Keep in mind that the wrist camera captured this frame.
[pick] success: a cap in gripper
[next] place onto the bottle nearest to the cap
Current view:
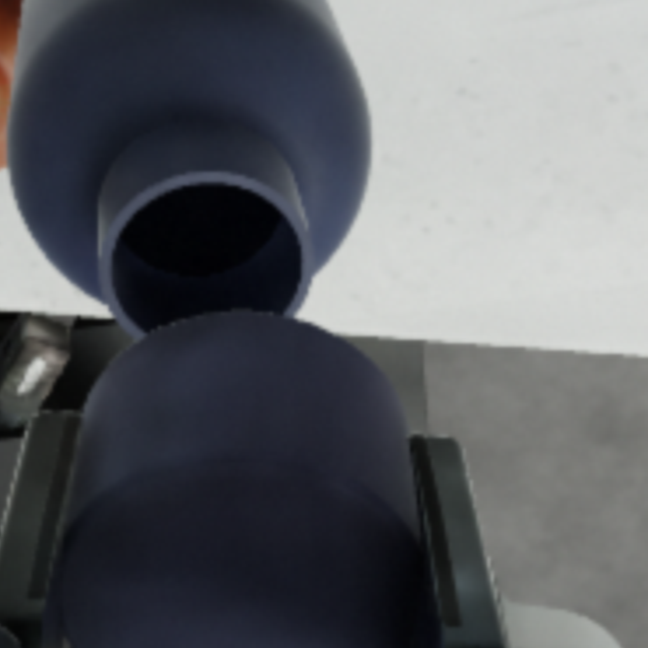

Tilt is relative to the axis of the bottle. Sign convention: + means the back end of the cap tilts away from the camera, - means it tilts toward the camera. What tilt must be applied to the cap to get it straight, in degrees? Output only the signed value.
-2
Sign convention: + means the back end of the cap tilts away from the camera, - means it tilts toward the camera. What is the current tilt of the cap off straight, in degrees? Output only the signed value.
+2
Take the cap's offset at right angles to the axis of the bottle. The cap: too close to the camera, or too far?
Too close
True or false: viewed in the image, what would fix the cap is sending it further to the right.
False
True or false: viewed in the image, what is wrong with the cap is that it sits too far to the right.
True
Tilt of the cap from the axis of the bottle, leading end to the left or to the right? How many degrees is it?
Right, 7°
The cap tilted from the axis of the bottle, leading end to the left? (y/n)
No
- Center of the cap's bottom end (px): (244, 444)
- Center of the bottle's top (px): (206, 268)
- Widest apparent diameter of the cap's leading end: 331 px
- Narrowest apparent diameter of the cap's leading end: 259 px
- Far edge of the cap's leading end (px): (262, 567)
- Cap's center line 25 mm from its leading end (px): (240, 589)
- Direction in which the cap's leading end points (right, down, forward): [0.04, -0.47, 0.88]
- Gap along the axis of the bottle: 60.9 mm
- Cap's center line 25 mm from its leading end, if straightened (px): (265, 579)
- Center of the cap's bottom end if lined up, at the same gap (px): (239, 502)
